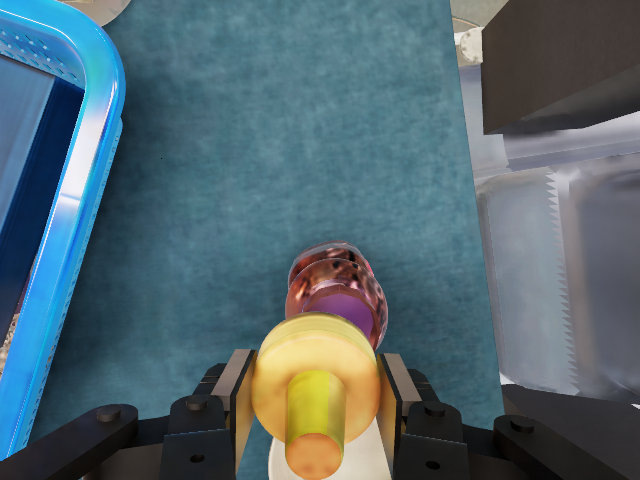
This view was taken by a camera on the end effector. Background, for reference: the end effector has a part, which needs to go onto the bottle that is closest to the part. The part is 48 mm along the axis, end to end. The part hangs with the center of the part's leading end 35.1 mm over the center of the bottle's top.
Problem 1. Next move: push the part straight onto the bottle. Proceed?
No. Swing the part's rear end 8° closer to the camera, pivoting on its leading end. Move the part 9.4 mm right and 2.1 mm closer to the camera. Then slide it straight on.
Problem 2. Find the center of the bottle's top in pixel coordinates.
(339, 331)
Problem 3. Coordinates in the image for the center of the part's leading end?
(316, 365)
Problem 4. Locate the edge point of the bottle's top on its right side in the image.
(380, 328)
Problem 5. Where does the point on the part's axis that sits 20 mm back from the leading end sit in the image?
(315, 396)
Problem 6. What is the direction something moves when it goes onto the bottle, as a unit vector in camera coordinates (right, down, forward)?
[0.00, -0.07, 1.00]
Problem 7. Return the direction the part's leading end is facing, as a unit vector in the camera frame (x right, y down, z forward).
[0.01, -0.21, 0.98]
